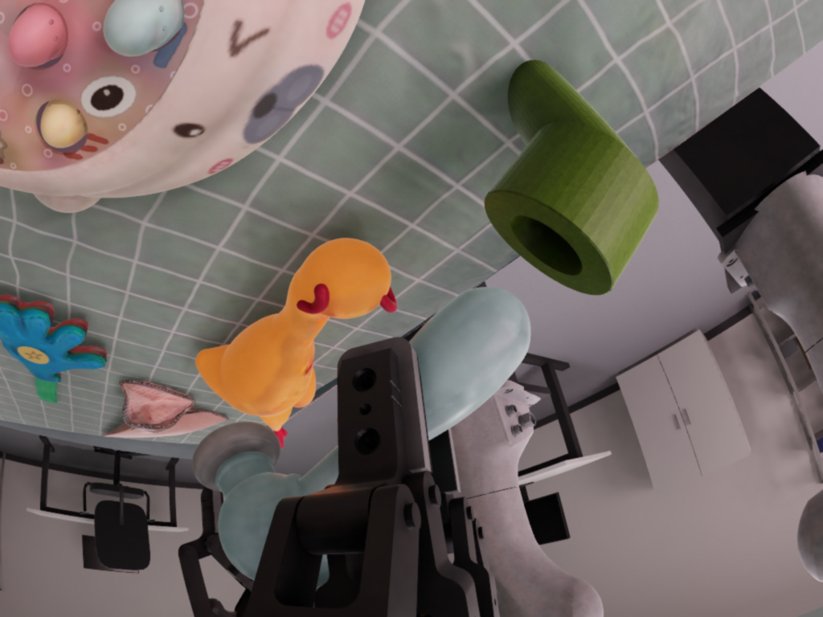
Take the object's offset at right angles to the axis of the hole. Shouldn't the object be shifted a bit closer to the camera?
No

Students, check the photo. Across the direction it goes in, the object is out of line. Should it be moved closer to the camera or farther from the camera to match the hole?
Farther

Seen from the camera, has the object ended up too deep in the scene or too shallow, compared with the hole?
Too shallow

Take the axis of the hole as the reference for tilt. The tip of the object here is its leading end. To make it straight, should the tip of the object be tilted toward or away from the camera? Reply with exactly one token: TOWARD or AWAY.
TOWARD

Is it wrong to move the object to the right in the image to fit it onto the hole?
Yes

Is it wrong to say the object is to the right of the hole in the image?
No

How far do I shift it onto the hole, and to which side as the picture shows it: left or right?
3.2 mm to the left

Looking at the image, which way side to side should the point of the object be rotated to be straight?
Left

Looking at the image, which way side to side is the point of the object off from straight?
Right
